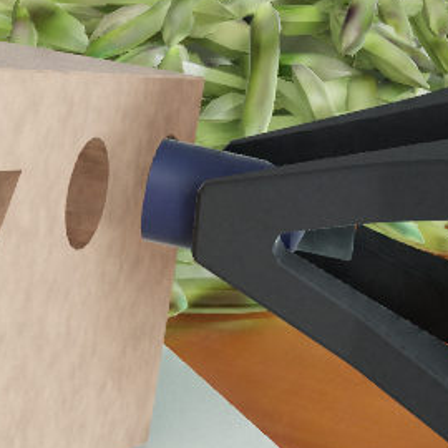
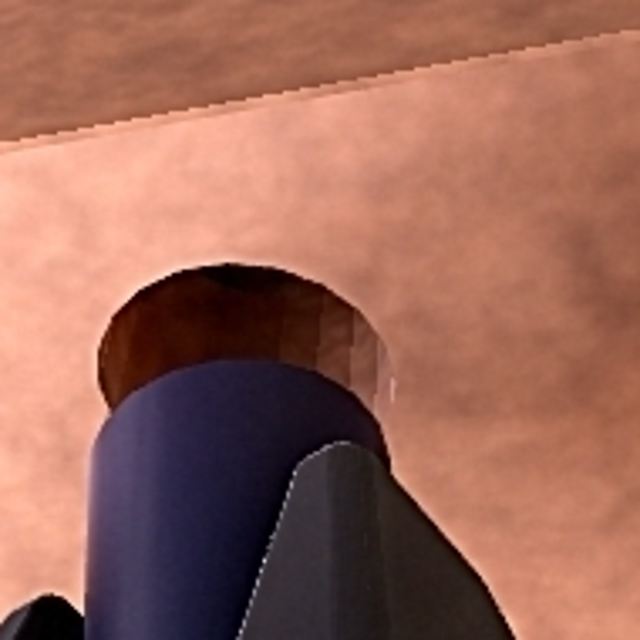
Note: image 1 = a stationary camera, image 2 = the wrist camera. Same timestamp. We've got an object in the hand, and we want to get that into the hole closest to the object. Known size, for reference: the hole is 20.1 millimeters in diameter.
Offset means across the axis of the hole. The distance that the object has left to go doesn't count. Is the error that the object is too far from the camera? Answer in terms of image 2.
No
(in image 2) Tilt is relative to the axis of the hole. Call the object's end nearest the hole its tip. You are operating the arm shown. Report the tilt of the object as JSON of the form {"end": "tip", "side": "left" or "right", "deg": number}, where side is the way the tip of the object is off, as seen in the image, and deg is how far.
{"end": "tip", "side": "left", "deg": 8.4}
